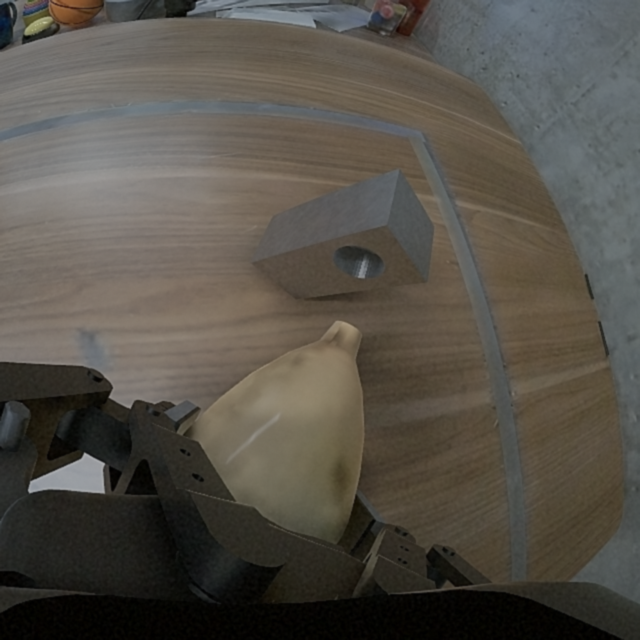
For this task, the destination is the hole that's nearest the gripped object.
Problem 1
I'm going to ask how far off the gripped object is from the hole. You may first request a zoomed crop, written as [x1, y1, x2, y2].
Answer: [140, 220, 510, 590]
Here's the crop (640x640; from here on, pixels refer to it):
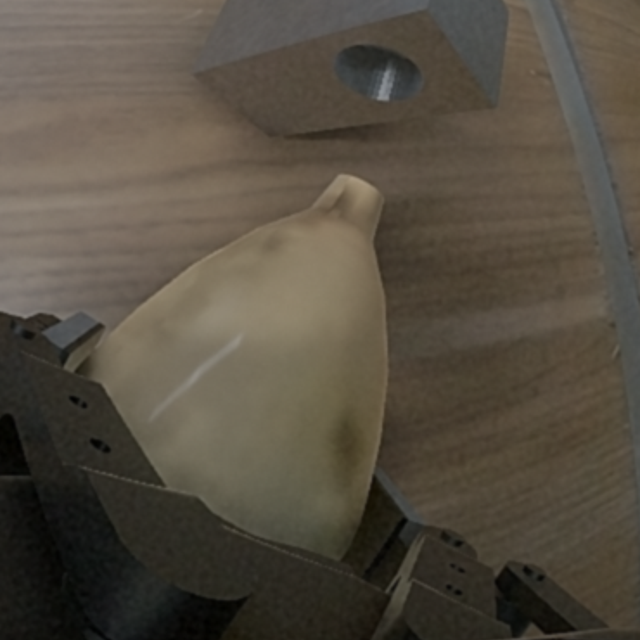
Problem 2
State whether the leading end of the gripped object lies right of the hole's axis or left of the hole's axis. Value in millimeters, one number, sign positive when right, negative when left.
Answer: 3.7
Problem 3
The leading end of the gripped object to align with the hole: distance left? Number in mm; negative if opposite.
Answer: 3.7
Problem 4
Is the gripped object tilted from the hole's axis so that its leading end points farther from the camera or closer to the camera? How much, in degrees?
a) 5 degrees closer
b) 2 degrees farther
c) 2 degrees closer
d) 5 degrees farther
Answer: a
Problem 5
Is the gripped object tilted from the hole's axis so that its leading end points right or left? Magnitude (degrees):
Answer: 12 degrees right
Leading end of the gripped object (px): [362, 185]
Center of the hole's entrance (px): [378, 74]
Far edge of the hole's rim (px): [371, 98]
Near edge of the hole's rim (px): [384, 47]
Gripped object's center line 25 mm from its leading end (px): [311, 280]
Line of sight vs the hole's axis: 55 degrees
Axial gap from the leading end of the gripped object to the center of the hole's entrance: 30.2 mm
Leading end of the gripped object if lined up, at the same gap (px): [347, 179]
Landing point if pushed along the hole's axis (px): [391, 80]
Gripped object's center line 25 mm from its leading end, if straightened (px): [333, 287]
